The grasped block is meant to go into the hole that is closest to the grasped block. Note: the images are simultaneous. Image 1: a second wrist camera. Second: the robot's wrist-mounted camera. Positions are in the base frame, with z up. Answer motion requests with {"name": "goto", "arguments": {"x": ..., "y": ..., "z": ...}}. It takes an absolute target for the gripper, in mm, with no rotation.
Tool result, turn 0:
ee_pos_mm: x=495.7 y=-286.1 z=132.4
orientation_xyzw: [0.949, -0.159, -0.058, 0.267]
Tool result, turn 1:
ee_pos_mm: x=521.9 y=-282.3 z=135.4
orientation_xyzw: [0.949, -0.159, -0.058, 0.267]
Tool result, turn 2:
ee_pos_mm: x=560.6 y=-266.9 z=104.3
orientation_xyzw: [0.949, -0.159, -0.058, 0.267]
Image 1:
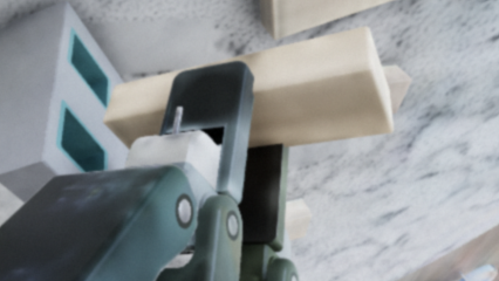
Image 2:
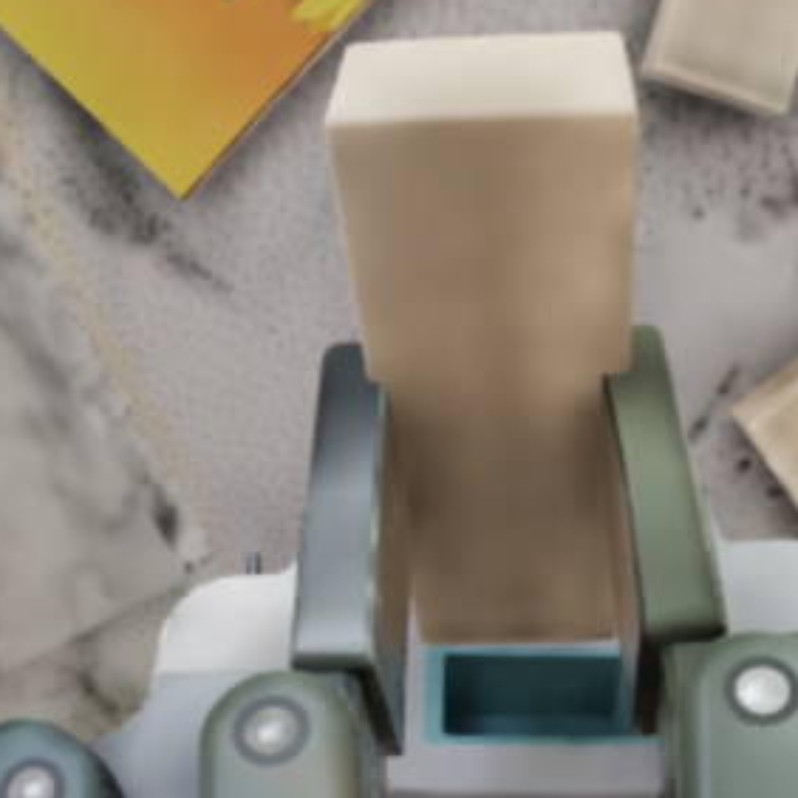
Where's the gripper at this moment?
x=560.6 y=-266.9 z=104.3
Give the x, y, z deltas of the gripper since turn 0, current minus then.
x=64.9 y=19.2 z=-28.1
